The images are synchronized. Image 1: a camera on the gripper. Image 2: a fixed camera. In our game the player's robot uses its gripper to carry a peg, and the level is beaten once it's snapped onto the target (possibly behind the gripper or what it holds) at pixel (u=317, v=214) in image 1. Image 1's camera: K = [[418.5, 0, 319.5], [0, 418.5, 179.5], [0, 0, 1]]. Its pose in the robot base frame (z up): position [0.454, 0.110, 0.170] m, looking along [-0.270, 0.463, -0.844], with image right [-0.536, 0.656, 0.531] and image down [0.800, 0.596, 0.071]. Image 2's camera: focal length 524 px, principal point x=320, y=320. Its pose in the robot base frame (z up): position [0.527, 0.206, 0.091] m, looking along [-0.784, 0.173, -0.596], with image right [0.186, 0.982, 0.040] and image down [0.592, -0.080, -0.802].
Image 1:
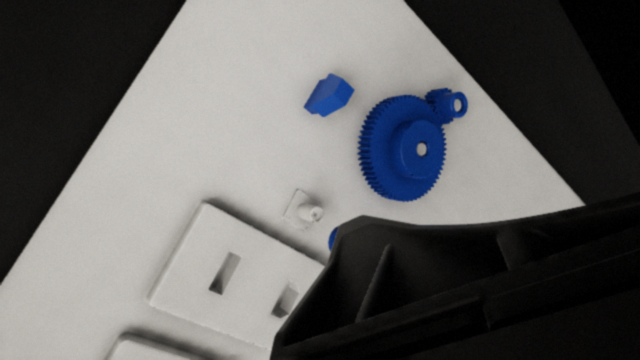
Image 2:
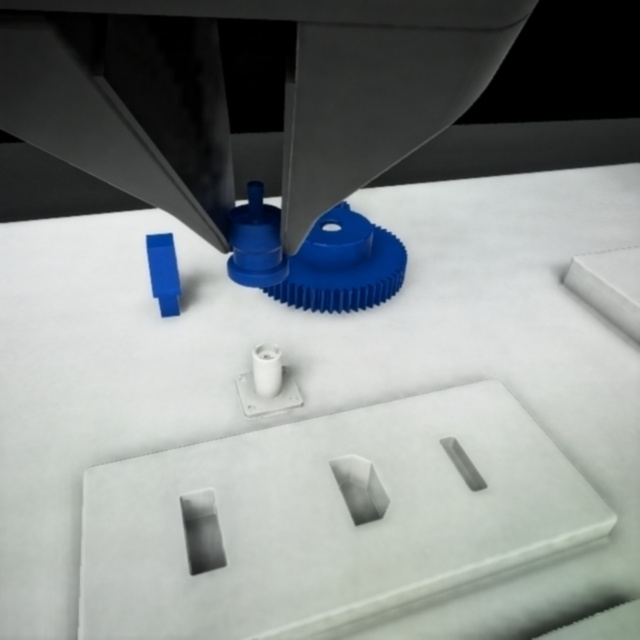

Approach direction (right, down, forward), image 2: [-0.04, 0.80, 0.60]
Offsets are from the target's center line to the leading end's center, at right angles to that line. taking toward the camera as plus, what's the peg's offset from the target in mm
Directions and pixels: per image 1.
+5.5 mm
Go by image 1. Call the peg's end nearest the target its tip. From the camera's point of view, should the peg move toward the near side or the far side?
Toward the far side.
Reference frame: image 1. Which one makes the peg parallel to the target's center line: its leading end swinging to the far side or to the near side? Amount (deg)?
1° to the far side
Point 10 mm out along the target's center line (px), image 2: x=266, y=323
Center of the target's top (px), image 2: x=267, y=351
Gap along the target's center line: 32.2 mm
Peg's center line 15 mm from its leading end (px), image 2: x=256, y=212
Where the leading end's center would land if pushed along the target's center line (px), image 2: x=262, y=374
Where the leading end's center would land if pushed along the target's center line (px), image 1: x=303, y=228
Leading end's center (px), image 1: x=341, y=241
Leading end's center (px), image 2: x=258, y=272
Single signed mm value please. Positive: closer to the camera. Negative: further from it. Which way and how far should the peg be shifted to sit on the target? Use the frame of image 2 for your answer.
-9.8
